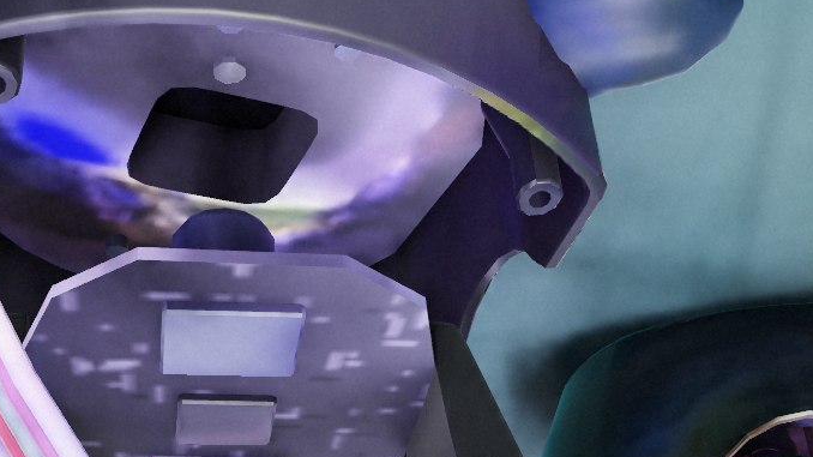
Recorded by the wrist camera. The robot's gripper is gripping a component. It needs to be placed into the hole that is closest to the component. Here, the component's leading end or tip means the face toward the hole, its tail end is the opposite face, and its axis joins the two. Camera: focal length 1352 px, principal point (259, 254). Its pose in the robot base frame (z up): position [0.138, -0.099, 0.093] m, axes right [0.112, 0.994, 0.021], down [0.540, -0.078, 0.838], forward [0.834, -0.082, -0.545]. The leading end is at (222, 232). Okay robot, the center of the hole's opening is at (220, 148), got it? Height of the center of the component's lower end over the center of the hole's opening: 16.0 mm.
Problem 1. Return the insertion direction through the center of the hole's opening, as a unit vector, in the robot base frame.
[0.00, 0.00, -1.00]

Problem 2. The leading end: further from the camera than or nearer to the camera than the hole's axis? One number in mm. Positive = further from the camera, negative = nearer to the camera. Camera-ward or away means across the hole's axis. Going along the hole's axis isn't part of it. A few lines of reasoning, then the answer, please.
Leading end at (222, 232), hole at (220, 148)
Gap along the axis ≈ 16.0 mm
Pushed straight in, it lands at (222, 124)
Its miss has a component of 24.4 px nearer to the camera
Scale that way ≈ 4.97 px/mm
Offset = 24.4 / 4.97 = 4.9 mm
Answer: -4.9

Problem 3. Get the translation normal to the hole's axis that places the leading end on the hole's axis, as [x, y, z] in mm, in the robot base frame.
[4.8, -0.8, 0.0]

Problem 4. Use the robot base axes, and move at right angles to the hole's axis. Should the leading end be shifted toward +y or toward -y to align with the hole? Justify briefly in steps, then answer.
Move to the right ≈ -0.2 mm, along [0.13, 0.99, 0.00]
Move further from the camera ≈ 4.9 mm, along [0.99, -0.13, 0.00]
y: -0.2 × 0.99 + 4.9 × -0.13 = -0.8 mm
Answer: -y

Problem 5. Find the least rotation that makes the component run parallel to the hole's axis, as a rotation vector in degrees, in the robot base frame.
[0, 0, 0]
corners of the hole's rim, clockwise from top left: (164, 79), (330, 115), (270, 209), (117, 180)
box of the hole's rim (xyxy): [117, 79, 330, 209]
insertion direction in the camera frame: [-0.02, -0.84, 0.55]
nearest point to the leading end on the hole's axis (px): (221, 255)
